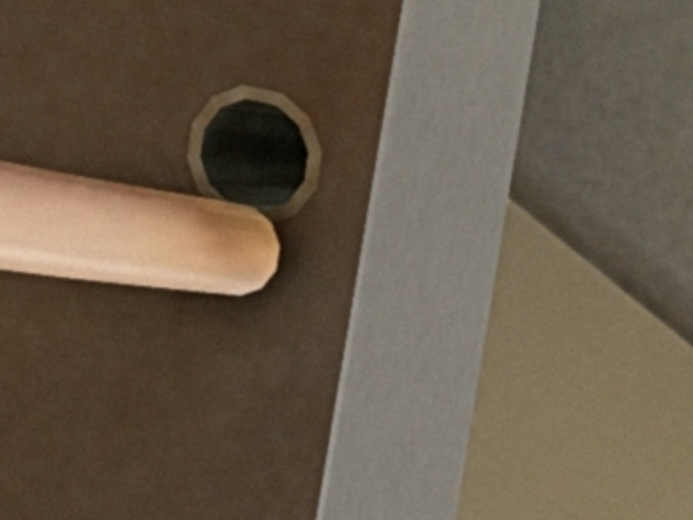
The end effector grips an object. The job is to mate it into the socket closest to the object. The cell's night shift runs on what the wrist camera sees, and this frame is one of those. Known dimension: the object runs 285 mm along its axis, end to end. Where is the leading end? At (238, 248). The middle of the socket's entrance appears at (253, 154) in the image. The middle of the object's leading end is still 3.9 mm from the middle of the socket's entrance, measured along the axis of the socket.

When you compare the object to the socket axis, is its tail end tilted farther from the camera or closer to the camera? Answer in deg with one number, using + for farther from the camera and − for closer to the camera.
-1

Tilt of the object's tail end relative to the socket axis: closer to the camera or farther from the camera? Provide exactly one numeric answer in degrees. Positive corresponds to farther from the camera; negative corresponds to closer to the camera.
-1

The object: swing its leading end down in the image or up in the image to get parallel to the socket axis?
up

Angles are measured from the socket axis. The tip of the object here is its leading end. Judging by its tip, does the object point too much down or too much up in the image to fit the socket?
down

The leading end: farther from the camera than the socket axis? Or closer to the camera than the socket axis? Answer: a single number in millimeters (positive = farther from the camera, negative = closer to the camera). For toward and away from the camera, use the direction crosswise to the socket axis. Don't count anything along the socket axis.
-0.3

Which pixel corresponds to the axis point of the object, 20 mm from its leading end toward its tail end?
(148, 237)

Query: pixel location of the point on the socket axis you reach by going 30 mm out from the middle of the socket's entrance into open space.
(112, 143)

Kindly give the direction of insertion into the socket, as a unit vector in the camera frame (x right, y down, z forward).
[0.51, 0.16, 0.84]

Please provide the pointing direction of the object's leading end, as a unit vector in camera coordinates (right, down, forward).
[0.50, 0.22, 0.84]

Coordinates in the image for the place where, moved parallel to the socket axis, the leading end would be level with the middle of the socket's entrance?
(254, 248)

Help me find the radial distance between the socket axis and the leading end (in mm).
9.2
